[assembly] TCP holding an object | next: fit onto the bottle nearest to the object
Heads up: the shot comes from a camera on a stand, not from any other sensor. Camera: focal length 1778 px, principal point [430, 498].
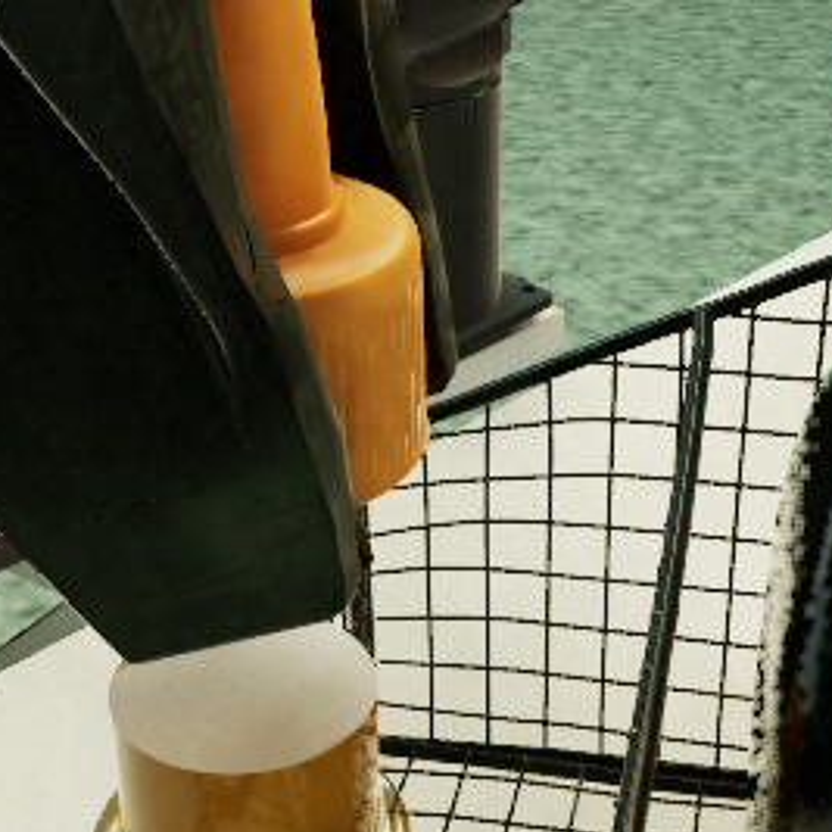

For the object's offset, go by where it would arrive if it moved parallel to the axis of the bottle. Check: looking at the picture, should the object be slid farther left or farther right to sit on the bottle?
Farther left
